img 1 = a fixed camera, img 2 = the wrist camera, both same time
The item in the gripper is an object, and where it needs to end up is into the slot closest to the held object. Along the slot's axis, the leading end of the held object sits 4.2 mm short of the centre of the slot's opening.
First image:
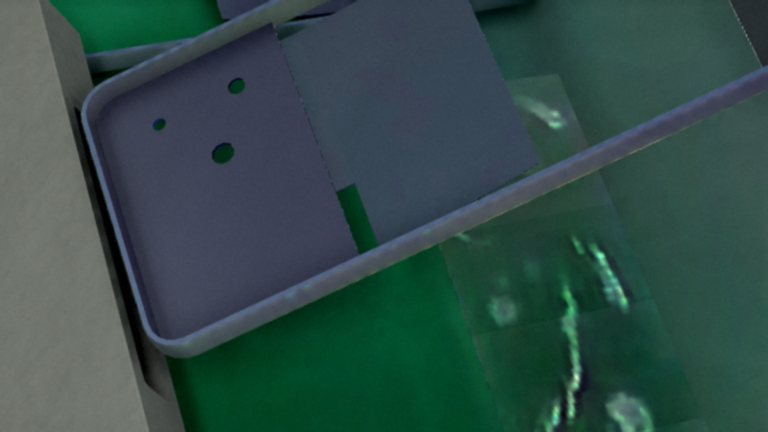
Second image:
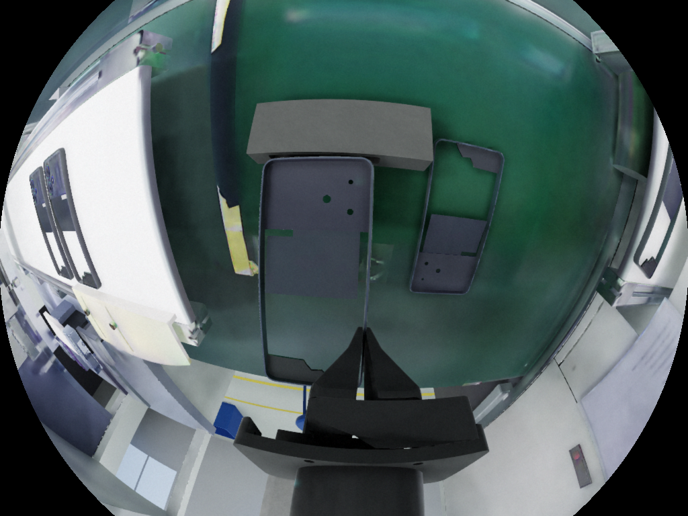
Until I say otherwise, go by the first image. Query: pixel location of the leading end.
(116, 228)
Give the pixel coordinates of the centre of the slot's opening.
(119, 248)
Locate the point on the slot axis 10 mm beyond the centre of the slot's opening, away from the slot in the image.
(157, 230)
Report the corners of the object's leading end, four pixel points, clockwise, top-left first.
(75, 106), (88, 122), (159, 357), (145, 344)
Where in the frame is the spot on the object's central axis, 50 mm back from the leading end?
(311, 133)
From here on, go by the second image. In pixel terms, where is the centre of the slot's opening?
(323, 157)
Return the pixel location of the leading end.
(317, 157)
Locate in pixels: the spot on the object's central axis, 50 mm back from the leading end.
(313, 229)
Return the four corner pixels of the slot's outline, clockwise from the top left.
(267, 155), (380, 157), (378, 163), (273, 161)
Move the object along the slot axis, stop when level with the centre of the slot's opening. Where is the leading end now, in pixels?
(318, 152)
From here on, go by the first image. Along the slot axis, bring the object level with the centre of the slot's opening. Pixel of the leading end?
(100, 236)
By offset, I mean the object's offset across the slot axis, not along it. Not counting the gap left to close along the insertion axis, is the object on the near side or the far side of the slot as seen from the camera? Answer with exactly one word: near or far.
near
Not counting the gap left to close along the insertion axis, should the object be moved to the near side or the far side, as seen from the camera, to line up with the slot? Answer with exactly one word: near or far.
far
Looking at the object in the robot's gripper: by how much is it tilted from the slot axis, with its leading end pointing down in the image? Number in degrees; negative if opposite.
0
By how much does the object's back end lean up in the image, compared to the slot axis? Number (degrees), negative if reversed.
0
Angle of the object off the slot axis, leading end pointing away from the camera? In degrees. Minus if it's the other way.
-3
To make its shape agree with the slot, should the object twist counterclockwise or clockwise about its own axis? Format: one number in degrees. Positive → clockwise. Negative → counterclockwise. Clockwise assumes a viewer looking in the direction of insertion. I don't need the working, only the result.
1
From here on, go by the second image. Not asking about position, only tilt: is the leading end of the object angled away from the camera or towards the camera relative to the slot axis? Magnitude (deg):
towards, 2 degrees
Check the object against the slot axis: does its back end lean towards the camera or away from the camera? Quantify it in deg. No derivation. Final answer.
away, 2 degrees
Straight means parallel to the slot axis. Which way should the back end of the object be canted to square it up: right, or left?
It should be canted left.
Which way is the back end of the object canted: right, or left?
It's canted right.
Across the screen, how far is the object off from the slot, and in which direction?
4 mm to the left
